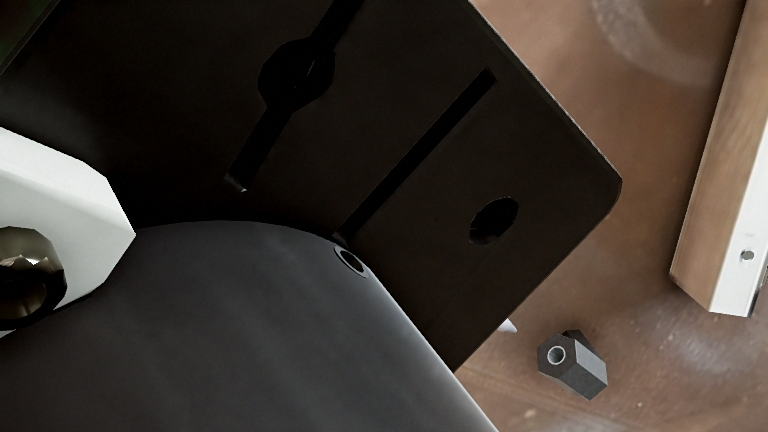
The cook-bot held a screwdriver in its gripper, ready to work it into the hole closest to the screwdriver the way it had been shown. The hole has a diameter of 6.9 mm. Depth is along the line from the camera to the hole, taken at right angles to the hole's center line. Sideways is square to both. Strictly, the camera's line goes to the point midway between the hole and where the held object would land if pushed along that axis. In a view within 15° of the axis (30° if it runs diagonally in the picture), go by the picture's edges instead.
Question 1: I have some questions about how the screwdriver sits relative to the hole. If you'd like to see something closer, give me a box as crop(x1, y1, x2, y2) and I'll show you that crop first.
crop(490, 300, 590, 400)
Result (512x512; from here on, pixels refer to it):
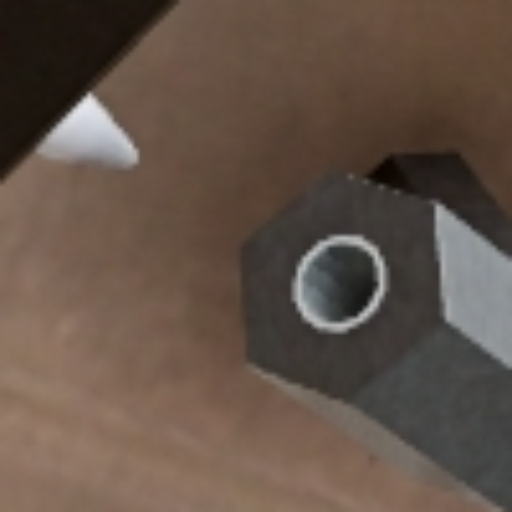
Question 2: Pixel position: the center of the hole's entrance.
x=339, y=282
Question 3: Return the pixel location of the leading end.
x=125, y=156
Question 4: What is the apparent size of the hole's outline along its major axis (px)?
85 px
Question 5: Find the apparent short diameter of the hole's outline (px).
73 px
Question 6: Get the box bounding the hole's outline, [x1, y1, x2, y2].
[301, 243, 378, 322]
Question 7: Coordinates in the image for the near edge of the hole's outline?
x=369, y=304
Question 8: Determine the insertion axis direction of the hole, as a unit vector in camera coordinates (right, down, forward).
[0.58, 0.44, 0.68]
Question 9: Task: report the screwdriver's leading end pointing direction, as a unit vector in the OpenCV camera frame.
[0.50, 0.32, 0.80]
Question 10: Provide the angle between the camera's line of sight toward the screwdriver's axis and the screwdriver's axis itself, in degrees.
25 degrees
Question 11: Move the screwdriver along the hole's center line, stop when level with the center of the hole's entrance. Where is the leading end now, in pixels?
x=310, y=291
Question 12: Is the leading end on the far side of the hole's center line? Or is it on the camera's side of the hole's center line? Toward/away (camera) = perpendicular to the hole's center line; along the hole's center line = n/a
far side
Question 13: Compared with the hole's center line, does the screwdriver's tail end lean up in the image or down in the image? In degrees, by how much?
Unclear from this view: probably between 1 degree up and 30 degrees down. I'd look again from closer, or from another side.
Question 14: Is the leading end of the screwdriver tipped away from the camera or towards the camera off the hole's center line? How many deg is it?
Hard to tell from this view: probably between 8 degrees towards and 22 degrees away. I'd look again from closer, or from another side.
